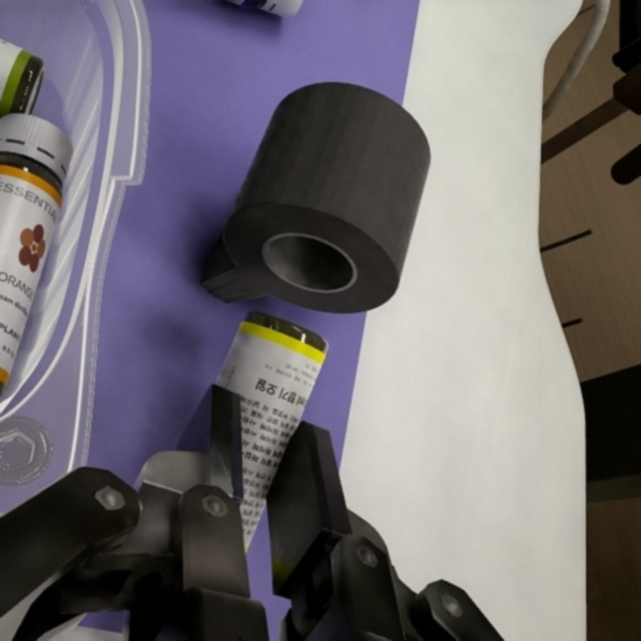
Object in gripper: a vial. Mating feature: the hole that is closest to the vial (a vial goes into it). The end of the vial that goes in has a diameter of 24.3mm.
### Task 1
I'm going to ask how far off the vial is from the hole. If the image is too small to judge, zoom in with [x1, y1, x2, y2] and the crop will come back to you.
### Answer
[130, 210, 430, 510]
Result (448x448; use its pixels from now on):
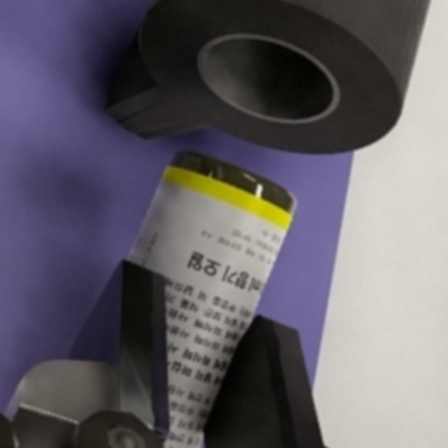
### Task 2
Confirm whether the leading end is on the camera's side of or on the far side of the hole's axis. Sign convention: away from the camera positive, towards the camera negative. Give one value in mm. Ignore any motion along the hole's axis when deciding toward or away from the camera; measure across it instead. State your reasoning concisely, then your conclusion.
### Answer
Leading end at (237, 173), hole at (267, 81)
Gap along the axis ≈ 20.6 mm
Pushed straight in, it lands at (269, 80)
Its miss has a component of 0.6 px towards the camera
Scale that way ≈ 2.86 px/mm
Offset = 0.6 / 2.86 = 0.2 mm
=> -0.2
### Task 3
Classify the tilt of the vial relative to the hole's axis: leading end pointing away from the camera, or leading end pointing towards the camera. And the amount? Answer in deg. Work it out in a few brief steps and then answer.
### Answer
If it were straight, the vial would be seen about 63° from end-on
It's seen about 83° from end-on
Its rear end leans 83 - 63 = 20° away from the camera, so its leading end points towards the camera
=> towards, 20°
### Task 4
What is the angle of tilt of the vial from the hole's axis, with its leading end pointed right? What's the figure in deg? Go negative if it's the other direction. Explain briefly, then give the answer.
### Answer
Leading end at (237, 173)
30 mm back along its center line: (172, 333)
If it were straight, that would be at (183, 328)
The difference has a component of 9.3 px left
At about 5.94 px/mm, that's 9.3 / 5.94 = 1.6 mm
Its rear end leans asin(1.6 / 30) = 3° that way, so its leading end points right
=> 3
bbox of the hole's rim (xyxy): [203, 38, 333, 119]
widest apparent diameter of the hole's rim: 135 px
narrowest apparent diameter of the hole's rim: 72 px
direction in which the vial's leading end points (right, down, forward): [0.37, -0.92, 0.14]
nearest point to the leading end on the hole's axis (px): (235, 173)
